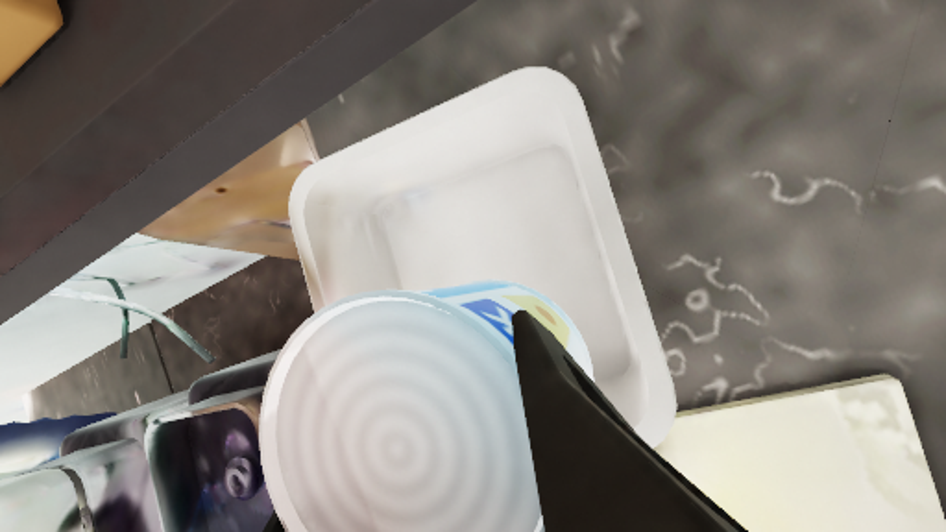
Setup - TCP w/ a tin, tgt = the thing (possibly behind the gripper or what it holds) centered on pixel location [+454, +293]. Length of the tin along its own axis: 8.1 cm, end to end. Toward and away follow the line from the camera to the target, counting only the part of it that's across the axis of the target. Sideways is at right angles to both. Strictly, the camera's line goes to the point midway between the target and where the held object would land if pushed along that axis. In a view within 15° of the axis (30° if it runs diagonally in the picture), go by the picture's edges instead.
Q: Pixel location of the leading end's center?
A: (494, 376)
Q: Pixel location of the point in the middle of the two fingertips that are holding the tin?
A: (418, 401)
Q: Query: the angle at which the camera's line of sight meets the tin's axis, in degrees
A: 21 degrees
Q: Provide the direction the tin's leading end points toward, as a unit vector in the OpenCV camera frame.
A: [0.33, 0.00, 0.94]
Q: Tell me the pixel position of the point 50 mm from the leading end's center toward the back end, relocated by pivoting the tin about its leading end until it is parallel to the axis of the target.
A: (440, 419)
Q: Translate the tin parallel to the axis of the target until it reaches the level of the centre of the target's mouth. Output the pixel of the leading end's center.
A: (519, 355)
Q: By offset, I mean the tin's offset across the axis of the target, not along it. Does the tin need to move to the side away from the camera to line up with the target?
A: Yes
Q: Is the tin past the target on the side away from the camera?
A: No
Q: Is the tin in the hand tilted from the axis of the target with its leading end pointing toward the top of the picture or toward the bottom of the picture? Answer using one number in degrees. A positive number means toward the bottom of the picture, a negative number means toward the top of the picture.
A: 1
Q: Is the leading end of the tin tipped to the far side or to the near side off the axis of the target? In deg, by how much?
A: far side, 1 degree
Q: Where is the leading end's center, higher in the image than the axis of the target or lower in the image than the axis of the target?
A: lower
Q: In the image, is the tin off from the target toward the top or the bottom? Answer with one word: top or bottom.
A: bottom
